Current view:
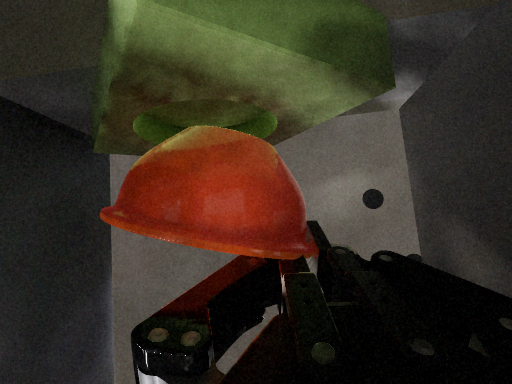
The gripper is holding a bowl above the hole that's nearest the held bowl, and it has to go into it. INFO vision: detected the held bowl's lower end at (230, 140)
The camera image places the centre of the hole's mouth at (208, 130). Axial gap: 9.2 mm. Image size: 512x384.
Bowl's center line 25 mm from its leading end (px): (221, 184)
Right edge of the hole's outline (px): (276, 127)
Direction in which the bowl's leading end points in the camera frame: [0.19, -0.98, 0.07]
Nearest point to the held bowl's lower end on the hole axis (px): (209, 145)
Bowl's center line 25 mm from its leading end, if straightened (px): (234, 185)
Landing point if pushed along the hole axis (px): (229, 124)
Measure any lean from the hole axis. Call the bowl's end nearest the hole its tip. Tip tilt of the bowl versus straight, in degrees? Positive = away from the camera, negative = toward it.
-5°
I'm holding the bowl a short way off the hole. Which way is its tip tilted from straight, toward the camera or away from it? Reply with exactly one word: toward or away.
toward
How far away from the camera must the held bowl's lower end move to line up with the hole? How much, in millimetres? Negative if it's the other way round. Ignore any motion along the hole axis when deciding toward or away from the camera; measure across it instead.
7.8
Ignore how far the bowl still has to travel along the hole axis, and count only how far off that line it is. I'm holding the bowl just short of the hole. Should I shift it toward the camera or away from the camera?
I should shift it away from the camera.
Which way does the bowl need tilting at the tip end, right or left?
Left
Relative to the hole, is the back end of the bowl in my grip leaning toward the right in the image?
No
